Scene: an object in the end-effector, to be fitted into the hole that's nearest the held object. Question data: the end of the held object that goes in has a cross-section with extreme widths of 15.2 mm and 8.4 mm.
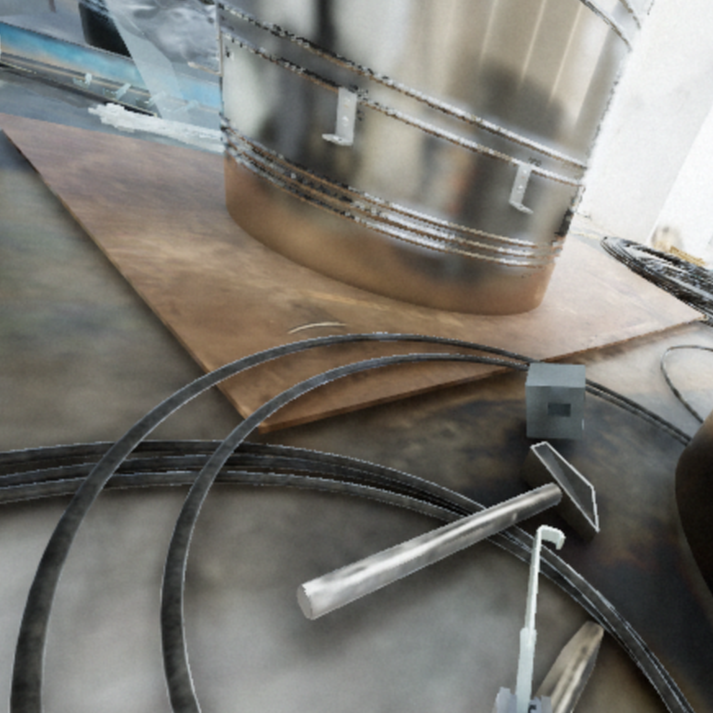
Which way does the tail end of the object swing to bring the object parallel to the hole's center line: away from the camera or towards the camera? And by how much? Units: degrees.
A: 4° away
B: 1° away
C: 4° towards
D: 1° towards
A

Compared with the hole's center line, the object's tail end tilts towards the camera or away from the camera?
towards

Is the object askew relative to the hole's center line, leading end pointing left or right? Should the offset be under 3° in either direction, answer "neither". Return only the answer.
neither

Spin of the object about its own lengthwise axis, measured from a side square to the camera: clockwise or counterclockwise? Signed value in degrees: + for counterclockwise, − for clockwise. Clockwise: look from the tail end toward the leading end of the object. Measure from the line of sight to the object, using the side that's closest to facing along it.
-16

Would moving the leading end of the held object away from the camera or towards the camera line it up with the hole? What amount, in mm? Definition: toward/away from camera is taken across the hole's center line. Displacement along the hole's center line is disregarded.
away, 1.8 mm

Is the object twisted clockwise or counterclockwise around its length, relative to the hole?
clockwise

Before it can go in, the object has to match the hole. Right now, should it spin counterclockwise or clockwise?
counterclockwise

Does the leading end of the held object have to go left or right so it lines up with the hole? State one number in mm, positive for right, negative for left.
-0.5

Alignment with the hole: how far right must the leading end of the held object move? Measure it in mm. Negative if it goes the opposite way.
-0.5

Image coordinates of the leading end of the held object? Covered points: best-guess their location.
(549, 532)

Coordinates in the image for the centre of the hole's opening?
(558, 409)

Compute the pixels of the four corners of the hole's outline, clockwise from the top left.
(546, 402), (570, 403), (570, 416), (546, 415)

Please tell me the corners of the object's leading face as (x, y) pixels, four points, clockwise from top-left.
(540, 523), (562, 529), (557, 541), (536, 535)

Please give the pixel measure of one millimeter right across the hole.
1.3

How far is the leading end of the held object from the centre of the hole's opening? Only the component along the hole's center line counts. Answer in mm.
Can't tell exactly from this far: roughly 131 to 166 mm. A closer look would help.

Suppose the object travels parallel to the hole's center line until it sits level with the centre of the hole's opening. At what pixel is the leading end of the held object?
(559, 407)

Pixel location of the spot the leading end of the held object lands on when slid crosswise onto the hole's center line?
(548, 534)
